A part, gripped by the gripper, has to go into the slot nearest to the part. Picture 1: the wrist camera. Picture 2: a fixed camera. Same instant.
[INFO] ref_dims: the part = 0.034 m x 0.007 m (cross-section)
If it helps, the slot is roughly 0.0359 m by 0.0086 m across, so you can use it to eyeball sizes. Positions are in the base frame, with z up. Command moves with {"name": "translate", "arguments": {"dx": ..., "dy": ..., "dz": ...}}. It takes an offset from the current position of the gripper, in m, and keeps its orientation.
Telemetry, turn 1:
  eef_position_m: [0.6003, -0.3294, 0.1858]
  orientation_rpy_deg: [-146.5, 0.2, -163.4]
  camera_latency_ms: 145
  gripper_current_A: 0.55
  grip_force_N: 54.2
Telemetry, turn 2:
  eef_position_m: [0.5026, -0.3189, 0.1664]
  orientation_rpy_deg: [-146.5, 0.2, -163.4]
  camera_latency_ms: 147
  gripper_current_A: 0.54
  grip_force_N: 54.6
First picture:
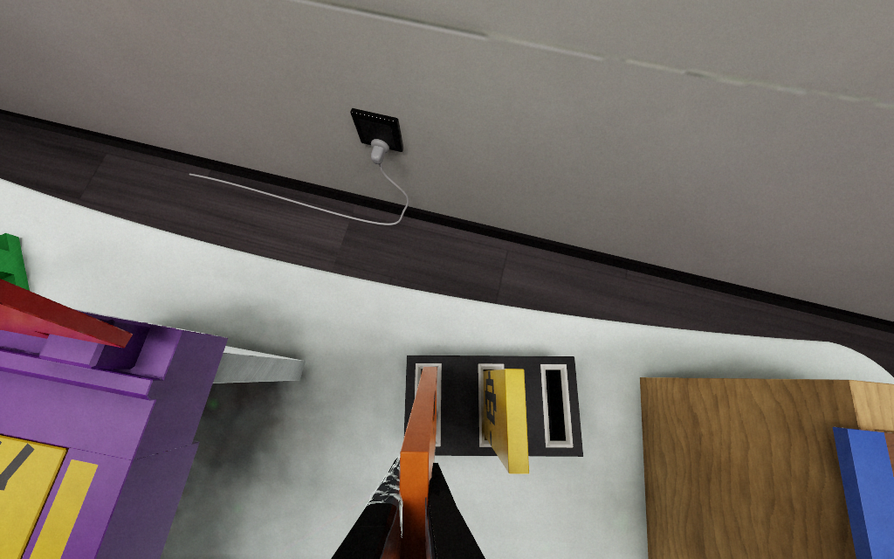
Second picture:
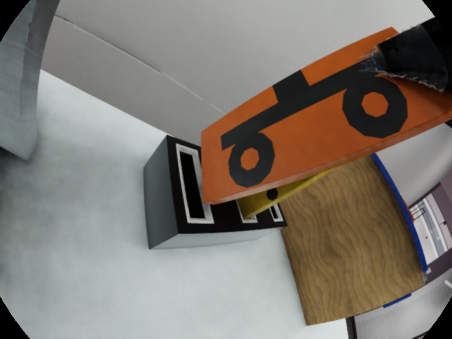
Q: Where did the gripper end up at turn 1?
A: [0.6003, -0.3294, 0.1858]
